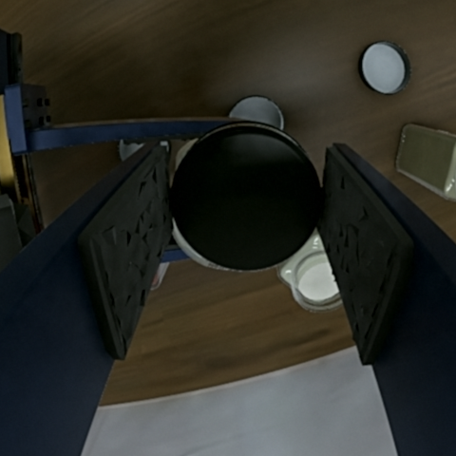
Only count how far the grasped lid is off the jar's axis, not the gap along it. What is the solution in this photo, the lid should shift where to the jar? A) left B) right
A

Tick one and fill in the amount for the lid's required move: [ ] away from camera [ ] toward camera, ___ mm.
Away from camera, 10.6 mm

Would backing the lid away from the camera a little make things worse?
No

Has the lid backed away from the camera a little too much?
No
